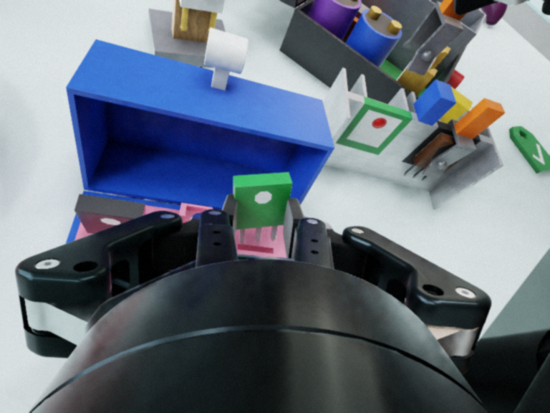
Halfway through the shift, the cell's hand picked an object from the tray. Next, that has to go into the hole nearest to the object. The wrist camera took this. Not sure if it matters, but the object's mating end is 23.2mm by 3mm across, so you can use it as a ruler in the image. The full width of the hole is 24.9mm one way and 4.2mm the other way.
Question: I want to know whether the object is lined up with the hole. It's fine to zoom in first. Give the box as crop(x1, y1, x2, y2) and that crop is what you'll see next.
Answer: crop(200, 170, 320, 290)
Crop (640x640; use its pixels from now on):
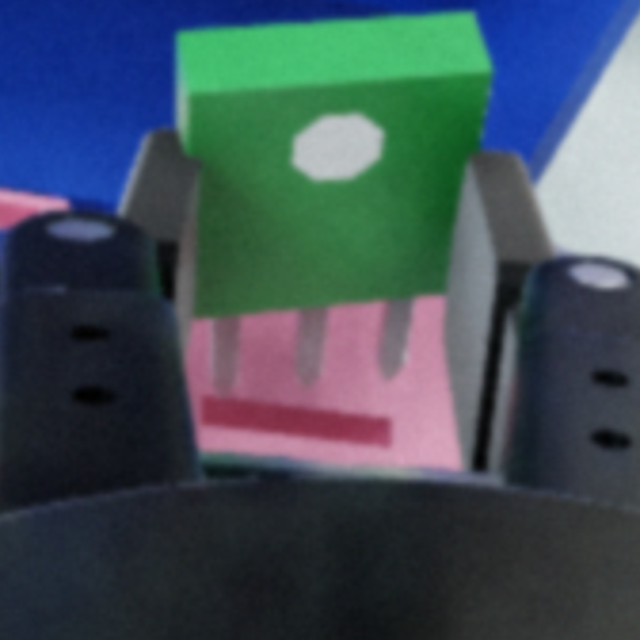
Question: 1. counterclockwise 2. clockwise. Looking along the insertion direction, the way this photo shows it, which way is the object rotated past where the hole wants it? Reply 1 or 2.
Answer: 1
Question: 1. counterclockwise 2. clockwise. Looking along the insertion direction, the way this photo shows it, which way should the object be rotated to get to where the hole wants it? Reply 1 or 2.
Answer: 2
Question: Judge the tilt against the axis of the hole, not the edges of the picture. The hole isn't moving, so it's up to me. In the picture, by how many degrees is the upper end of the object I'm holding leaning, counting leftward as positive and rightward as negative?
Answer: 13°
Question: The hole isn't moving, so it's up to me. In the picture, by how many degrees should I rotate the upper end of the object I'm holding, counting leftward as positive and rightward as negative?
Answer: -13°
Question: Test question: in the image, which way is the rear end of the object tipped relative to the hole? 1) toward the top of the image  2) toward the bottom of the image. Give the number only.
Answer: 1
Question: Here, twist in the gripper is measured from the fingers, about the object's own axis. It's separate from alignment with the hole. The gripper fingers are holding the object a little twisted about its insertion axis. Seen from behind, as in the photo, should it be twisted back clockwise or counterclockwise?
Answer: Clockwise
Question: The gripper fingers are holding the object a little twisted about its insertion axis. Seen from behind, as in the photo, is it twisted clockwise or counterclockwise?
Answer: Counterclockwise
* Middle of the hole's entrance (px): (298, 421)
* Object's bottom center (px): (306, 386)
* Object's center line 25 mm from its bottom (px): (318, 247)
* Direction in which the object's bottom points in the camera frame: [-0.09, 0.68, 0.72]
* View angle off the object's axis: 37°
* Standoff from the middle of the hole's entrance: 11.0 mm
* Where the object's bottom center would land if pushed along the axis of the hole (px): (282, 420)
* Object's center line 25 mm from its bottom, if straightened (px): (369, 296)
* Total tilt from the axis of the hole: 18°
